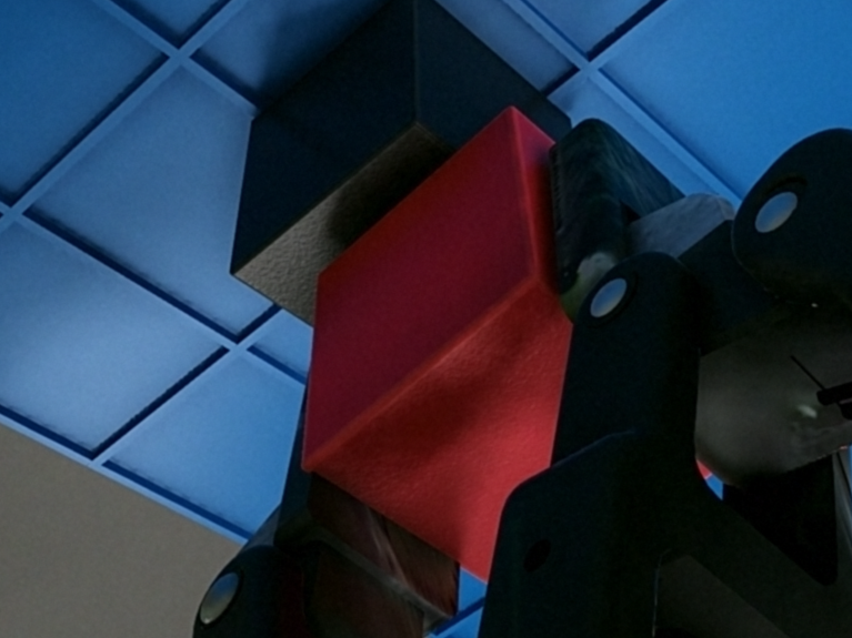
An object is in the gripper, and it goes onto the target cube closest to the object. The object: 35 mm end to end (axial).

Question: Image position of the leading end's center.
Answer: [508, 267]
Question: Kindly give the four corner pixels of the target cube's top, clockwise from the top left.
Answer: [224, 275], [415, 118], [601, 266], [418, 398]
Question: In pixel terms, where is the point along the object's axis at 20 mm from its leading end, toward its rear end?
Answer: [519, 367]
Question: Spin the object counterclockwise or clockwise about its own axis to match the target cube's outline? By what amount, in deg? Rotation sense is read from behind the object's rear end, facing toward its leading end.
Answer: clockwise, 1°
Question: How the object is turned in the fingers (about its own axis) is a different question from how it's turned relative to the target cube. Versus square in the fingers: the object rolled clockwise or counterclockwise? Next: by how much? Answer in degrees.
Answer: 0°
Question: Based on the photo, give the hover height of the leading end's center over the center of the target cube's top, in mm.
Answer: 4 mm
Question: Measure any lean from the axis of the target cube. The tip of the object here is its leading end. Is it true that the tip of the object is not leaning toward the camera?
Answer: Yes
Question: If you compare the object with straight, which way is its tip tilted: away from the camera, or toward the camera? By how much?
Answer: Away from the camera, 6 degrees
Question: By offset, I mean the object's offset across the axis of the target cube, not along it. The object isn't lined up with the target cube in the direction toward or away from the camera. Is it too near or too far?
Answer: Too near
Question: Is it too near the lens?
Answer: Yes
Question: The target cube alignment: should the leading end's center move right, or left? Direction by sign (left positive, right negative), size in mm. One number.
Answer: 12
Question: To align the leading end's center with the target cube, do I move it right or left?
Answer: left
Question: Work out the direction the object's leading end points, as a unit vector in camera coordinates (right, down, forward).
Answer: [-0.11, -0.54, 0.84]
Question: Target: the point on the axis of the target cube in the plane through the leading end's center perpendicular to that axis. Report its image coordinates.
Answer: [417, 289]
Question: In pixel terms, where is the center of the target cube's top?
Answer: [416, 270]
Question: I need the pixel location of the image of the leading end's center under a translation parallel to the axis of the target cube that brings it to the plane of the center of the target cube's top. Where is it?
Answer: [506, 249]
